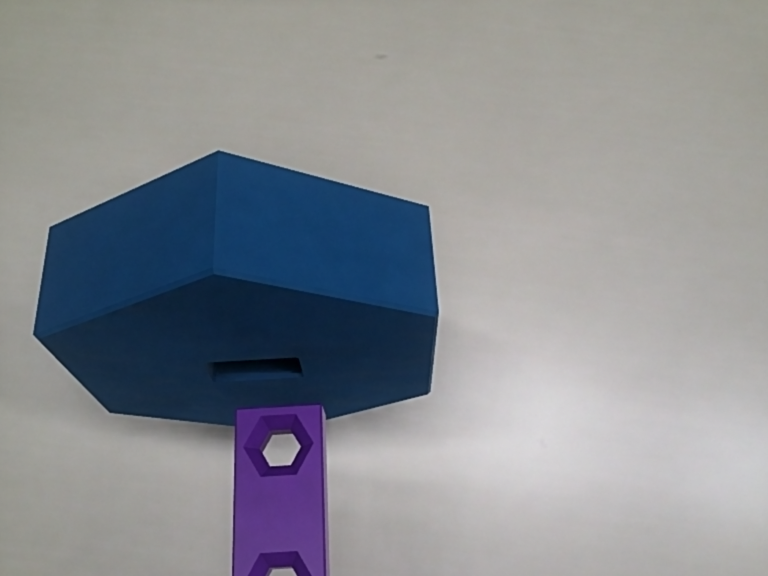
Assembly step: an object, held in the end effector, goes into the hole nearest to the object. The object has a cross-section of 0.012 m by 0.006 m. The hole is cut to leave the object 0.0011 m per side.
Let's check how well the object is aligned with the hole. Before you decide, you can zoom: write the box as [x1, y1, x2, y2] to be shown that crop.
[50, 166, 460, 576]
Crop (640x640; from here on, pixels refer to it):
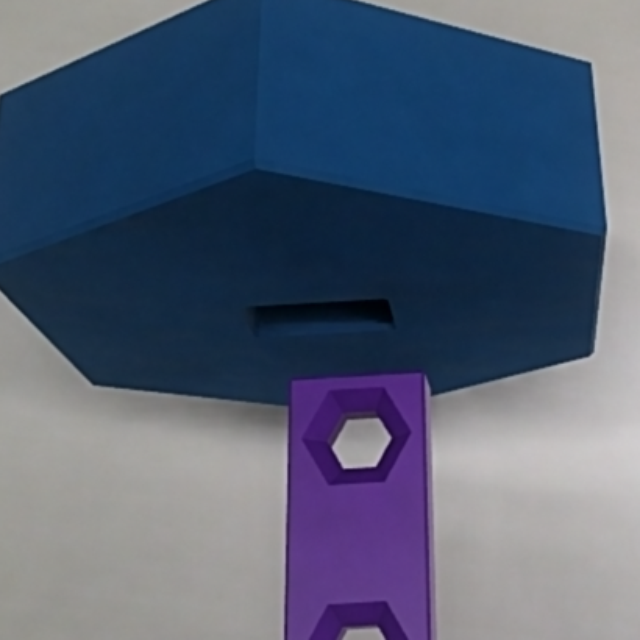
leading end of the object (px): [361, 382]
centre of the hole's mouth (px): [319, 318]
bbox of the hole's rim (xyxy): [237, 298, 396, 337]
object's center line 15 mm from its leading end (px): [361, 553]
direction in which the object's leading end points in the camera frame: [-0.05, -0.91, 0.40]
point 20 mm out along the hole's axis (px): [315, 525]
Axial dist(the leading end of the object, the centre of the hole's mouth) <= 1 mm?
no
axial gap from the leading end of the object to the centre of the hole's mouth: 9 mm
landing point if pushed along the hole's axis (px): [361, 292]
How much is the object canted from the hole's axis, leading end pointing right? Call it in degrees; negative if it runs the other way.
0
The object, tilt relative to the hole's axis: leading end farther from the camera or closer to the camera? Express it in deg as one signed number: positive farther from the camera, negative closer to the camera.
-3
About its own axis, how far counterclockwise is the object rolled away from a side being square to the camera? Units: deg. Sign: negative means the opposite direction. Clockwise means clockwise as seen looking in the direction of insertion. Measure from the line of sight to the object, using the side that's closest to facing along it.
8
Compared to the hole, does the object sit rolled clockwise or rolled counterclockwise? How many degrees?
1° counterclockwise
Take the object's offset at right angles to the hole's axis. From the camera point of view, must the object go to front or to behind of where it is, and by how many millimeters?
To behind, 7 mm
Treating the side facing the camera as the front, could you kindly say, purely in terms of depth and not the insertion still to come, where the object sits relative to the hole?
In front of it
